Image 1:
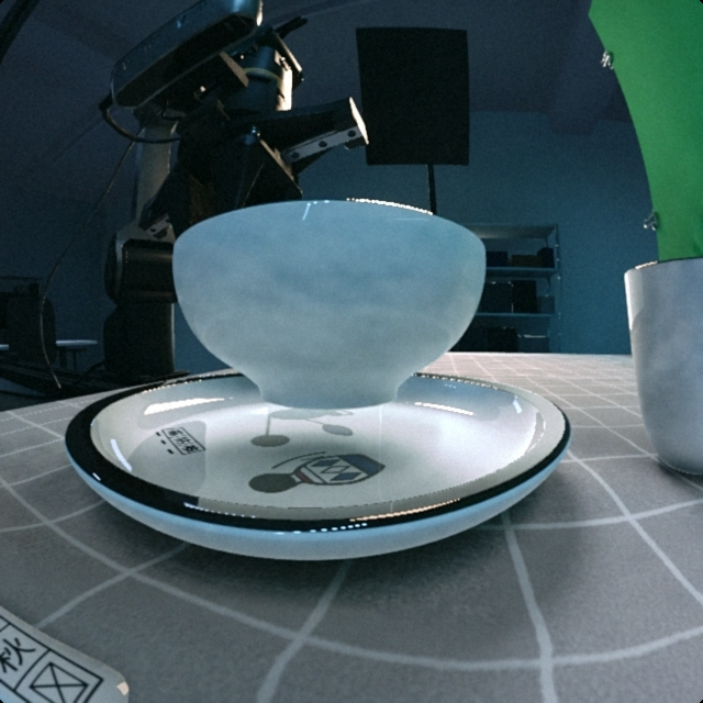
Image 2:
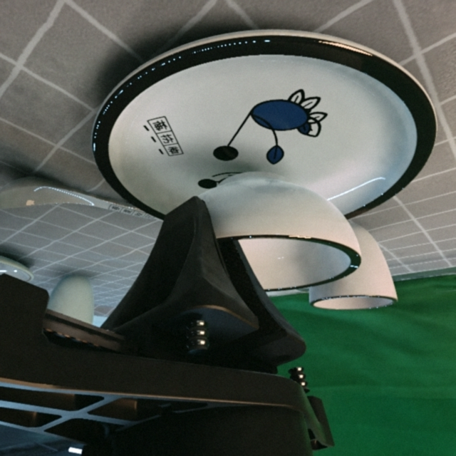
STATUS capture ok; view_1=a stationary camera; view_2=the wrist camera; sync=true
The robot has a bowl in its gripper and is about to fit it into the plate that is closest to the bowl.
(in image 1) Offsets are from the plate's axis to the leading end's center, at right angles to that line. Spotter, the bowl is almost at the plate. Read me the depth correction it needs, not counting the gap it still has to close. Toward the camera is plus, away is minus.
-10 mm

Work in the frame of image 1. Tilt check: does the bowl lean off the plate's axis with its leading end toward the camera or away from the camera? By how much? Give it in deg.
toward, 1°

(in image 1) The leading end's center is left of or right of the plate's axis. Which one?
right

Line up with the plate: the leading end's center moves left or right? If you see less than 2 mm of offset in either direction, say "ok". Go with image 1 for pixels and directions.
left
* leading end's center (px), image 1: [328, 396]
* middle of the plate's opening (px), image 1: [314, 396]
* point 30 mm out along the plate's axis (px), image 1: [313, 322]
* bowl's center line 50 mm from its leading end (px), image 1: [329, 263]
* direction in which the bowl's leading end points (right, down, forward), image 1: [-0.01, 1.00, 0.04]
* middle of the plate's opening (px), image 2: [255, 180]
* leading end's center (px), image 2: [254, 192]
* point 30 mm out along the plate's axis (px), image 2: [256, 225]
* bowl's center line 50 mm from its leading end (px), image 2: [257, 267]
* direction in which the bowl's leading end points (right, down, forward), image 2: [-0.01, -0.92, 0.40]
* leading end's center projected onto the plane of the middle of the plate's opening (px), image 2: [254, 189]
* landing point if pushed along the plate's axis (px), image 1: [328, 401]
